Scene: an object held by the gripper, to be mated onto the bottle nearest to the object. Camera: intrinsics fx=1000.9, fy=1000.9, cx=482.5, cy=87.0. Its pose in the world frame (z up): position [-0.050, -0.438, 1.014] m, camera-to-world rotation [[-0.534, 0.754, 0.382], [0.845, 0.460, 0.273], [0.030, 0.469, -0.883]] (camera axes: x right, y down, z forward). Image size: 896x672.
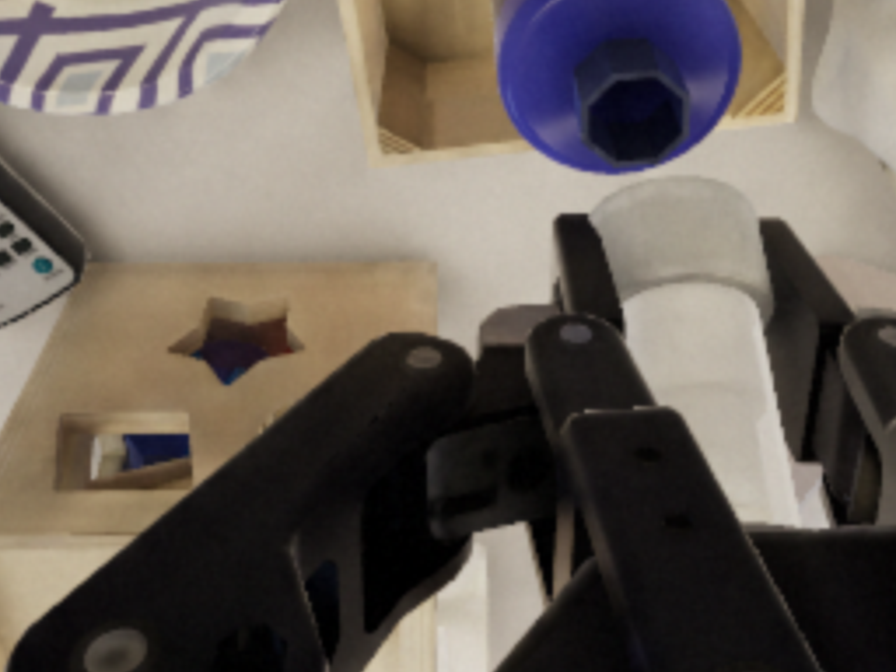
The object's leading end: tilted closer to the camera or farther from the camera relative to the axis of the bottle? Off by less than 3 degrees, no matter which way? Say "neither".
closer
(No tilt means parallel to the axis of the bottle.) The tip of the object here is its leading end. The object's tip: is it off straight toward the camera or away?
Toward, by 17.9°.
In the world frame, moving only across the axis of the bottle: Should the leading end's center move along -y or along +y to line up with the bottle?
-y
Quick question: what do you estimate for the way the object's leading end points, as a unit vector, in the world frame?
[-0.30, -0.15, -0.94]
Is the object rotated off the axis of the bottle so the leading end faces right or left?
right
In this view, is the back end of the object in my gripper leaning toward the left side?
Yes
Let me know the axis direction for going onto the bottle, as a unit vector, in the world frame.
[0.00, 0.00, -1.00]
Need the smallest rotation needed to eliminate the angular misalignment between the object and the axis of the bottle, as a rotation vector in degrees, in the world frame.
[9, -17, 0]
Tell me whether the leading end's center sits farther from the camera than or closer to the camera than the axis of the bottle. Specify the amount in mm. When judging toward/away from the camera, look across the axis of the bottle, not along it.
farther, 2.1 mm
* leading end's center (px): (669, 226)
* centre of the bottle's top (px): (636, 120)
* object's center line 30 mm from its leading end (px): (695, 402)
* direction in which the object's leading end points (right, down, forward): [0.00, -0.74, 0.68]
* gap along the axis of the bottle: 31.1 mm
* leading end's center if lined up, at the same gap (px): (668, 216)
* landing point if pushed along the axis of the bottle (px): (637, 129)
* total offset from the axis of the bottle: 2.1 mm
